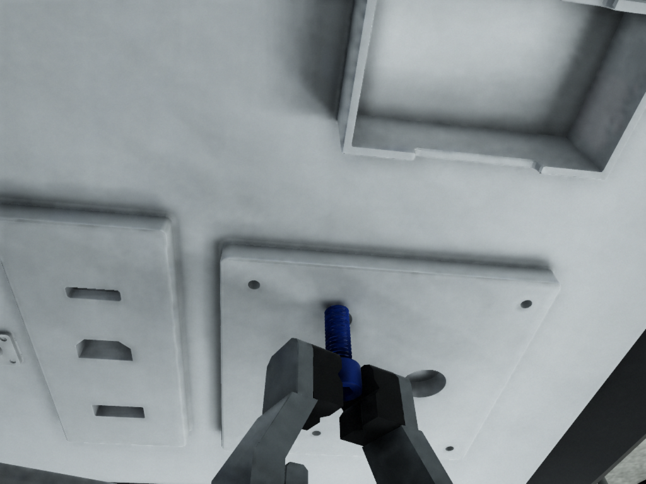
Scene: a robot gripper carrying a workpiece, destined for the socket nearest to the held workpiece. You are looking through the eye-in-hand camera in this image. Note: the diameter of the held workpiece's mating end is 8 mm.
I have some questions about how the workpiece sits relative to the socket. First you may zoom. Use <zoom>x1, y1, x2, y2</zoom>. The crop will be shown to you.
<zoom>280, 290, 450, 460</zoom>
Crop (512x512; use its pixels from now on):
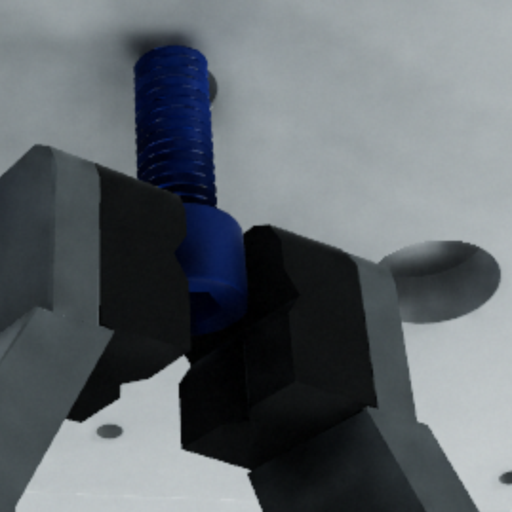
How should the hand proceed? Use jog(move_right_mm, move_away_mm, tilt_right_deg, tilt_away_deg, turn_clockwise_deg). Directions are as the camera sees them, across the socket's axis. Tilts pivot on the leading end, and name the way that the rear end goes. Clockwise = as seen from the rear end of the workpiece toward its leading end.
jog(0.5, 5.6, 1, -9, 0)
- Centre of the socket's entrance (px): (176, 90)
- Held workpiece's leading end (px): (170, 65)
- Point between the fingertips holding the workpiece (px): (179, 220)
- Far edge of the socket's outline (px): (178, 117)
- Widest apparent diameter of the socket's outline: 79 px
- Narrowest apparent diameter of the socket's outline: 55 px
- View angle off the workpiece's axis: 55°
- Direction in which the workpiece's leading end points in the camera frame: [-0.02, -0.72, 0.69]
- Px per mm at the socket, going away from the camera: 6.2
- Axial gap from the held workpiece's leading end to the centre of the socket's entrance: 1.5 mm
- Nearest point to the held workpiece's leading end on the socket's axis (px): (177, 100)
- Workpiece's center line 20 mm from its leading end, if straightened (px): (180, 211)
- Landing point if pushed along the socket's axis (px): (169, 55)
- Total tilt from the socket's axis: 9°
